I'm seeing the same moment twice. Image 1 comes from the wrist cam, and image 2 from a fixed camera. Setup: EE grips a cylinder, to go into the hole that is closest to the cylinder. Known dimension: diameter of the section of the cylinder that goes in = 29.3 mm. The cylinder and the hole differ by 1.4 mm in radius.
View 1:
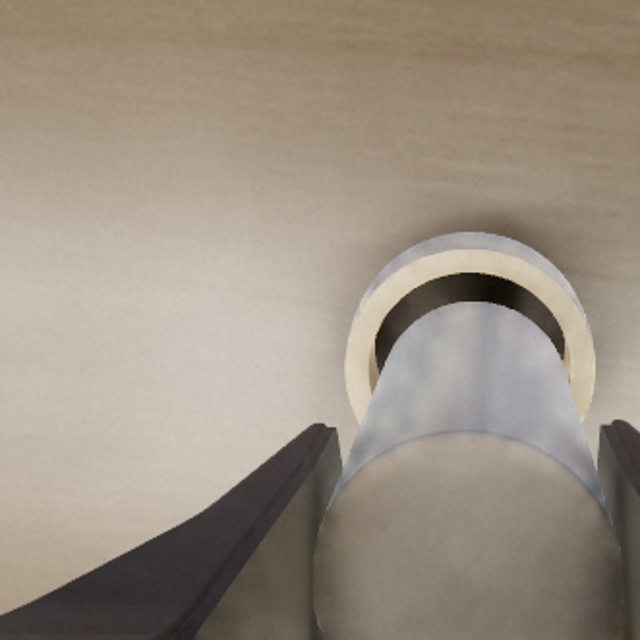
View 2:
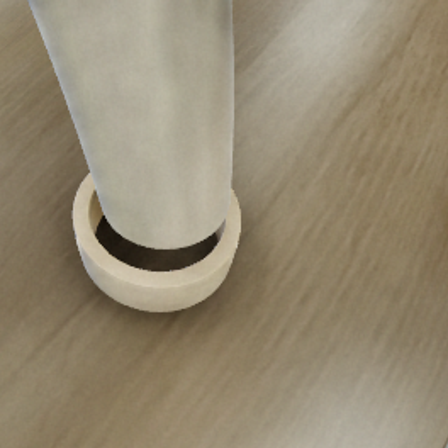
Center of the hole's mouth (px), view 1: [469, 371]
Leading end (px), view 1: [473, 392]
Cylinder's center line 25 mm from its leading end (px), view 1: [473, 429]
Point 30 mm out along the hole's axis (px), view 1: [470, 431]
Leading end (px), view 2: [165, 196]
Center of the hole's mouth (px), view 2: [157, 210]
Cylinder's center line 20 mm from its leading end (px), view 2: [157, 135]
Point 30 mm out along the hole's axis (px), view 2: [157, 123]
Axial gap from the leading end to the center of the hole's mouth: 6.3 mm
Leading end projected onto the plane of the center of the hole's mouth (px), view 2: [164, 211]
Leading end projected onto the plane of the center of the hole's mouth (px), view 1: [473, 381]

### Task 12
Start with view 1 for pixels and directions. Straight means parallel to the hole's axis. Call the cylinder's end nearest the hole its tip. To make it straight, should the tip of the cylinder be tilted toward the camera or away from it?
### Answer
The tip should be tilted 5.3° toward the camera.

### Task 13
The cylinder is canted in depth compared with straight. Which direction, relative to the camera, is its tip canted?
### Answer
Away from the camera

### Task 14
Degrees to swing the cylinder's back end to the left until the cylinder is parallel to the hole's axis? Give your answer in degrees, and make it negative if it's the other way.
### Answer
-0.6

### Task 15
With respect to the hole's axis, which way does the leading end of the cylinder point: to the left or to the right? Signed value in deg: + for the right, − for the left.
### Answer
0.6

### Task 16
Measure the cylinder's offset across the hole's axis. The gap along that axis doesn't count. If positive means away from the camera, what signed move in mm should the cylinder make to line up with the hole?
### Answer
-1.7 mm

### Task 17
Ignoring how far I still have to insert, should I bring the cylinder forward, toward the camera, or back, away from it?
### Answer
I should bring it forward.
